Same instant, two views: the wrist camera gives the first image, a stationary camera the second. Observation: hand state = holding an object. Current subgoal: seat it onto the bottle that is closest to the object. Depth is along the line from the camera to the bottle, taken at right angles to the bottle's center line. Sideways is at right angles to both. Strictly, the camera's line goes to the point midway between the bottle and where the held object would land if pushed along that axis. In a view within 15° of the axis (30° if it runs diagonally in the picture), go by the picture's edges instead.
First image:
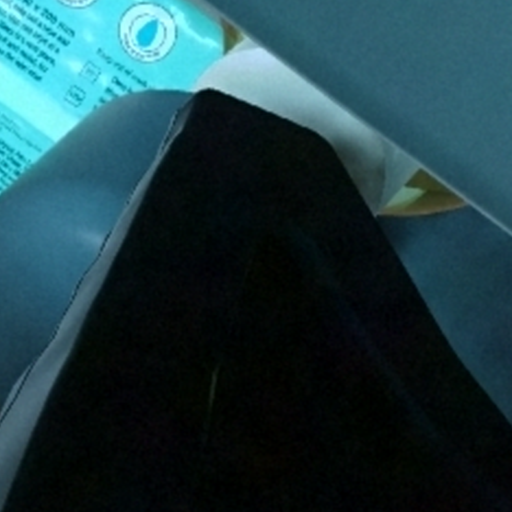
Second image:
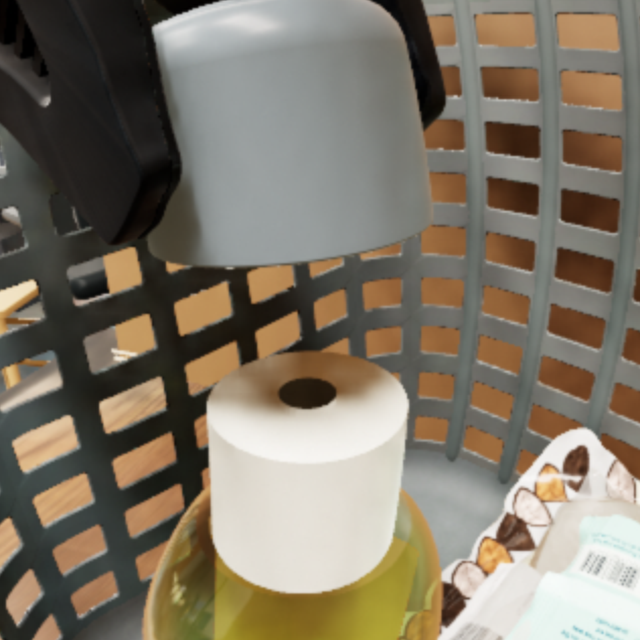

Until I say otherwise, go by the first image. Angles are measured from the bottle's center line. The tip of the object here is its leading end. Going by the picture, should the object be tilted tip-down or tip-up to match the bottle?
tip-down
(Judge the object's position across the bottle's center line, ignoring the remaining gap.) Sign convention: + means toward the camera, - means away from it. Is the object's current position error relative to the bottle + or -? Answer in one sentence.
The error is +.
